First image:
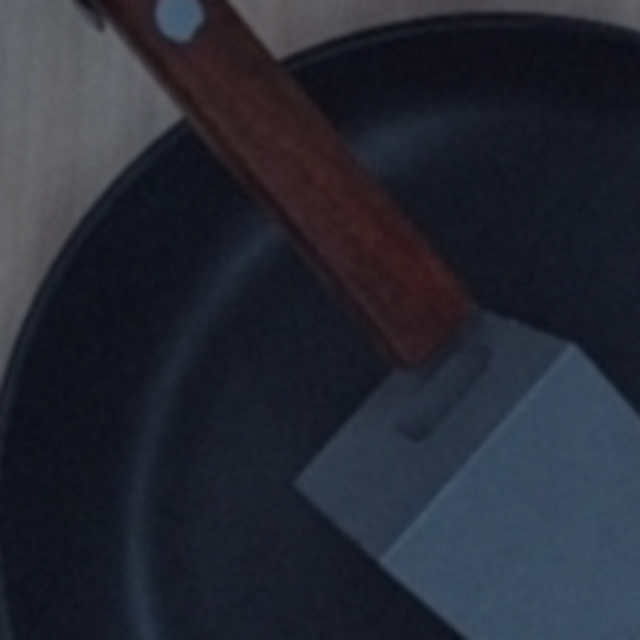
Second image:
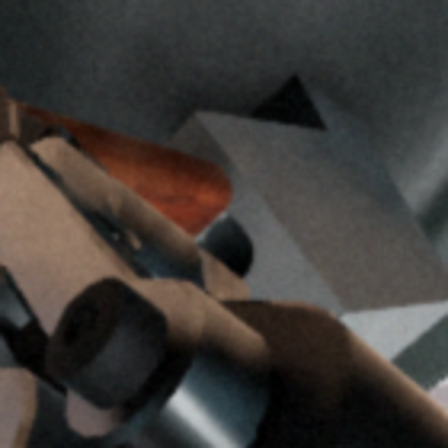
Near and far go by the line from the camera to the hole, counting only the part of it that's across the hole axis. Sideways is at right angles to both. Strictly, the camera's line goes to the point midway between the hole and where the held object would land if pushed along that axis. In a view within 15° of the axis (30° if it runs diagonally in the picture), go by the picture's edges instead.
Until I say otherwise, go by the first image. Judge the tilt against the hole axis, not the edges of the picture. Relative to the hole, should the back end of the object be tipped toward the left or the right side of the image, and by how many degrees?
Toward the left side, 4 degrees

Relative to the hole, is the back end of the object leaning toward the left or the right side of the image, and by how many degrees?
Toward the right side, 4 degrees

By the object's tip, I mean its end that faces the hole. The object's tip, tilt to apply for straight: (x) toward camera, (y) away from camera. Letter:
y

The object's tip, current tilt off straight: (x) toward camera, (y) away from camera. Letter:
x

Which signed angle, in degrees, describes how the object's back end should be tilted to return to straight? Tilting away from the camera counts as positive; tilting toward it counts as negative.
-4°

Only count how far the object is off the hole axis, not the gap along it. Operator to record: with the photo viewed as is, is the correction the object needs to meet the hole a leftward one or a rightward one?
Leftward

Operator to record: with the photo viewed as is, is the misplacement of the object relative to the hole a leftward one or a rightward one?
Rightward

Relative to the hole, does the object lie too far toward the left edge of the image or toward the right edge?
It lies too far toward the right edge.

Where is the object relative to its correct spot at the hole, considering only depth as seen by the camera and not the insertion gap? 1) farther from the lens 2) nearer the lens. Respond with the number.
1

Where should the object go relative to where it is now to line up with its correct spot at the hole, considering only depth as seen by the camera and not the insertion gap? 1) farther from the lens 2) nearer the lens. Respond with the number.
2
